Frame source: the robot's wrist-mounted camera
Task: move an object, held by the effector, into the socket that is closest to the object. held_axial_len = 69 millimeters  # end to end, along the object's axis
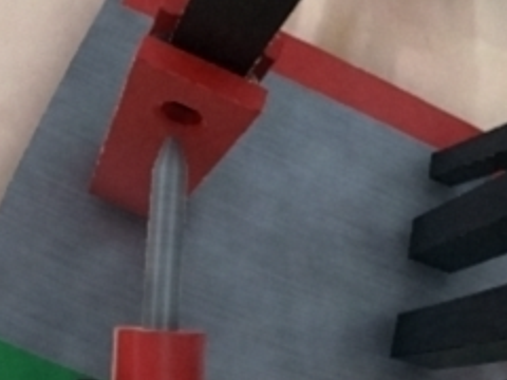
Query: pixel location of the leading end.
x=172, y=137
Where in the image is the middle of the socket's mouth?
x=179, y=117
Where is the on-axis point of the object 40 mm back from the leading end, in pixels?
x=158, y=371
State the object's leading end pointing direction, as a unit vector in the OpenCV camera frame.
[0.04, -0.94, 0.35]
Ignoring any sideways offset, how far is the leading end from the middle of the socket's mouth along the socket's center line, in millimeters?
2.9 mm
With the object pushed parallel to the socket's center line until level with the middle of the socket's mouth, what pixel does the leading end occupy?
x=178, y=123
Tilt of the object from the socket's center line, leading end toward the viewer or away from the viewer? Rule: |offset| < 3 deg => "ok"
toward
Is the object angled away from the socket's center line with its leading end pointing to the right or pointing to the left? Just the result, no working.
left
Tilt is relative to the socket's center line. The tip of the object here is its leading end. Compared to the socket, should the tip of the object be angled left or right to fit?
Right.
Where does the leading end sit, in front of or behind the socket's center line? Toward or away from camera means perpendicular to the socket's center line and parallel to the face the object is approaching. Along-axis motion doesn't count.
behind
